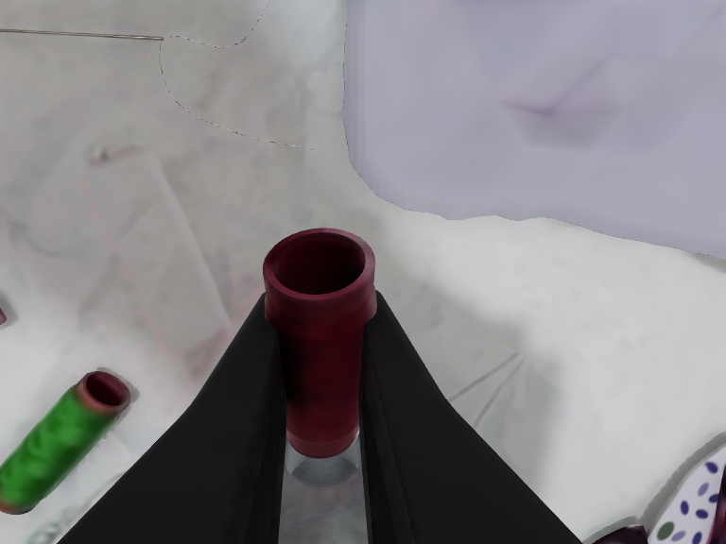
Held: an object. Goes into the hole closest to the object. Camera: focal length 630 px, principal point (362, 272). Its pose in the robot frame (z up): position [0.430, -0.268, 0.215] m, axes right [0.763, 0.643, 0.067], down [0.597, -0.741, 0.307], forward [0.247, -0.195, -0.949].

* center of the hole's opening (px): (324, 451)
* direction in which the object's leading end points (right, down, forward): [-0.04, 0.59, 0.81]
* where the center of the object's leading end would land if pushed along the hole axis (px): (323, 442)
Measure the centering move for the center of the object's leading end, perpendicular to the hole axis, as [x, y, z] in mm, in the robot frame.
[0.8, -0.8, 1.8]
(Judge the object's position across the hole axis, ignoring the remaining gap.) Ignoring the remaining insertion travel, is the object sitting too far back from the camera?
Yes.
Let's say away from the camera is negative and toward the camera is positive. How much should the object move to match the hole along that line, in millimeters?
+2.1 mm
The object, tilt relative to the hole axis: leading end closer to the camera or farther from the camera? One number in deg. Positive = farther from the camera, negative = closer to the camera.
+4.4
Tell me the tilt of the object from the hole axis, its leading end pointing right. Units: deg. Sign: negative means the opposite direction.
+0.7
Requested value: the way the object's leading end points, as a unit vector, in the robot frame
[0.52, -0.62, -0.59]
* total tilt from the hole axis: 4.4°
